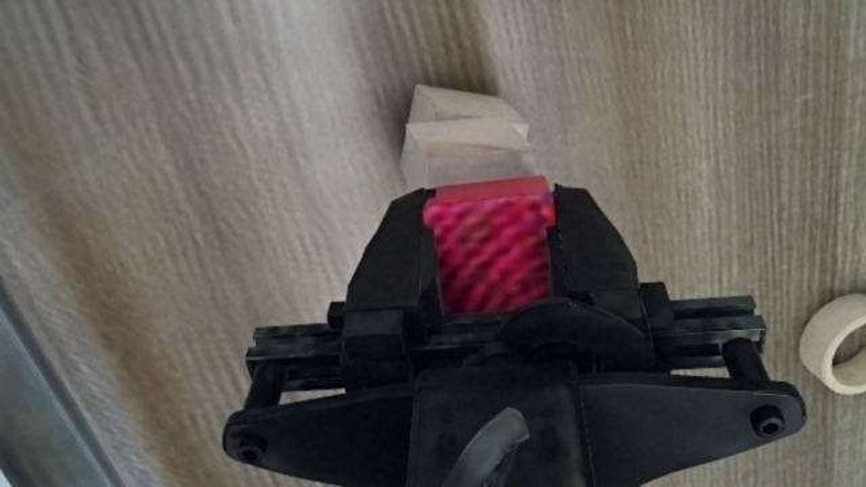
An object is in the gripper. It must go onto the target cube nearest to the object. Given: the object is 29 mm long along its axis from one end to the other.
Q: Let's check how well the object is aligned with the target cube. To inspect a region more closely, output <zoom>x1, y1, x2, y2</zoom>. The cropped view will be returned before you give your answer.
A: <zoom>390, 50, 640, 300</zoom>
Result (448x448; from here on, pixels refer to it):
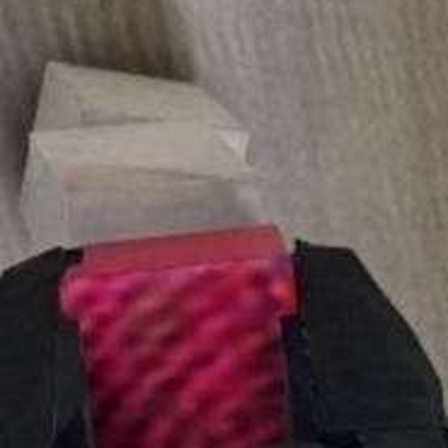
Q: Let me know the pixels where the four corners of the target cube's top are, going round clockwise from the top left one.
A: x=66, y=192, x=265, y=175, x=256, y=355, x=68, y=375
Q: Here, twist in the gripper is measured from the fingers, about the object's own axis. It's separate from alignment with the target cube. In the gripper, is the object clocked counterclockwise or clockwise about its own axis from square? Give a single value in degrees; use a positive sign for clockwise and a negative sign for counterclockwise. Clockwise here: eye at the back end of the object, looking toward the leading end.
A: -2
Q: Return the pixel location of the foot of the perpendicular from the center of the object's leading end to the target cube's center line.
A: x=190, y=312
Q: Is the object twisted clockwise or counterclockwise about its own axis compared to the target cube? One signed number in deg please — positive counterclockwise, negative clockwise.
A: 6
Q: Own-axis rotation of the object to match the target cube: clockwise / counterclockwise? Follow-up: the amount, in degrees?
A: Clockwise, 6°
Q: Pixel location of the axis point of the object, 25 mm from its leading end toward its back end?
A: x=187, y=376
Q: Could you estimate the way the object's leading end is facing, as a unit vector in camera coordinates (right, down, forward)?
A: [0.09, -0.23, 0.97]
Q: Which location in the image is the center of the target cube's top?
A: x=165, y=277
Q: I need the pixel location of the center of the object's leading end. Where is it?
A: x=189, y=333
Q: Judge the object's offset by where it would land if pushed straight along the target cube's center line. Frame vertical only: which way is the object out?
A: Toward the bottom
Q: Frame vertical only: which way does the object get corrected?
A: Toward the top
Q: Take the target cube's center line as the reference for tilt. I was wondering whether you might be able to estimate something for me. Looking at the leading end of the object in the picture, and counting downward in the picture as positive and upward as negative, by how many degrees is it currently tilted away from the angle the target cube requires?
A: +13°
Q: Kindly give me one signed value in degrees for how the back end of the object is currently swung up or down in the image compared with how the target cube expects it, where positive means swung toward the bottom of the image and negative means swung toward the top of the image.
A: -13°
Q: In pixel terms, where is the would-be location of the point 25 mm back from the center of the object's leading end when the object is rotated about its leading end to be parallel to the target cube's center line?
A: x=245, y=414
